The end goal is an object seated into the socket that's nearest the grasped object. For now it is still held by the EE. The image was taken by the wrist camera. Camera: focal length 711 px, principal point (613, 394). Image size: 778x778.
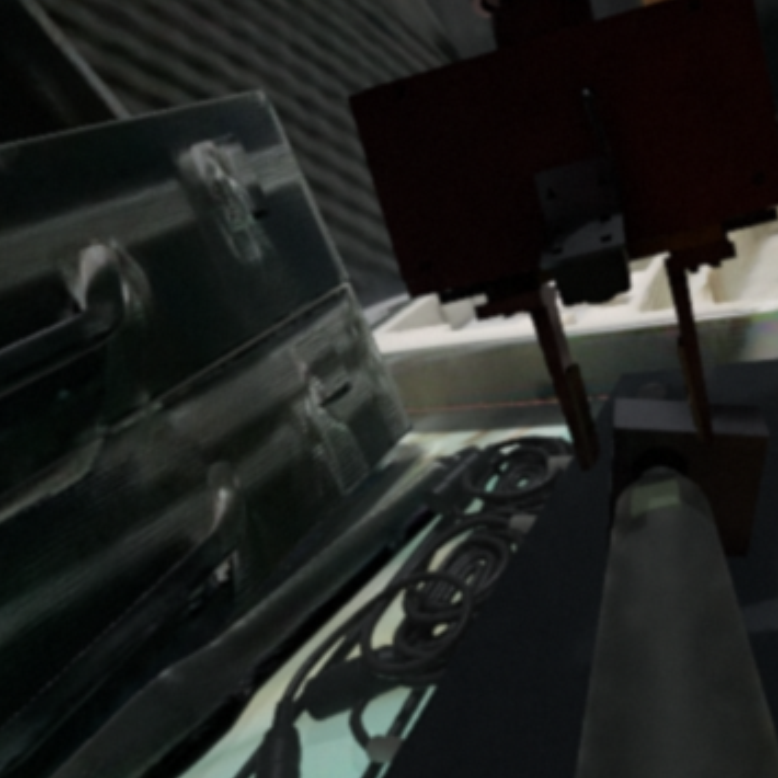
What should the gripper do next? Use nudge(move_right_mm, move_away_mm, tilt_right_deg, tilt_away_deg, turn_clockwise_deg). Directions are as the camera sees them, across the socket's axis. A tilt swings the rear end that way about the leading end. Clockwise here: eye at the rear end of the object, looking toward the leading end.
nudge(0.1, -1.9, 0, 15, 0)
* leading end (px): (661, 491)
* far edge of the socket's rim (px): (661, 494)
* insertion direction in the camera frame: [0.01, -0.45, 0.89]
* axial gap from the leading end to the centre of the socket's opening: 13 mm
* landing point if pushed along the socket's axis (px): (659, 474)
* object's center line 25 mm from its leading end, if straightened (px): (664, 528)
